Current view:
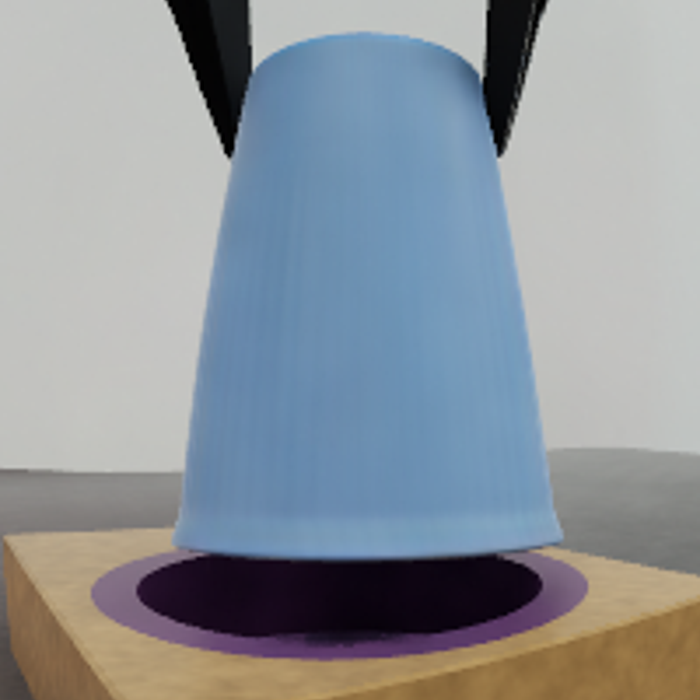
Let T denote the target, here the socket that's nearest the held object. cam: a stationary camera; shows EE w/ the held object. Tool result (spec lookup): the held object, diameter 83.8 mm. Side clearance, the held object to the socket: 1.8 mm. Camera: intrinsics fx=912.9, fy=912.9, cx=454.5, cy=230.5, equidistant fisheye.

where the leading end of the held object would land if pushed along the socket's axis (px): (368, 582)
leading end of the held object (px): (367, 547)
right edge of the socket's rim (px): (538, 575)
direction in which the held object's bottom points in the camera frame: [0.02, 0.96, -0.27]

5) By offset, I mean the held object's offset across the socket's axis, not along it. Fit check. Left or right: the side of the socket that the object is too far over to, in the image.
Right

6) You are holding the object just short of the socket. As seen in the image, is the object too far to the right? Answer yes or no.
Yes

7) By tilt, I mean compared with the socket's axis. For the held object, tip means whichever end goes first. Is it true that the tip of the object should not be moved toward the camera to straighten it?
Yes

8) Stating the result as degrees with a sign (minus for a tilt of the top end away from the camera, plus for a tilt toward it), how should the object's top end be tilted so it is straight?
+8°
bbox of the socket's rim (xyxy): [136, 543, 542, 642]
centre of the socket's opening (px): (339, 582)
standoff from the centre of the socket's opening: 8 mm
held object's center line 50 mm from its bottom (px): (365, 320)
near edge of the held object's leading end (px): (372, 563)
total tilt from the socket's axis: 8°
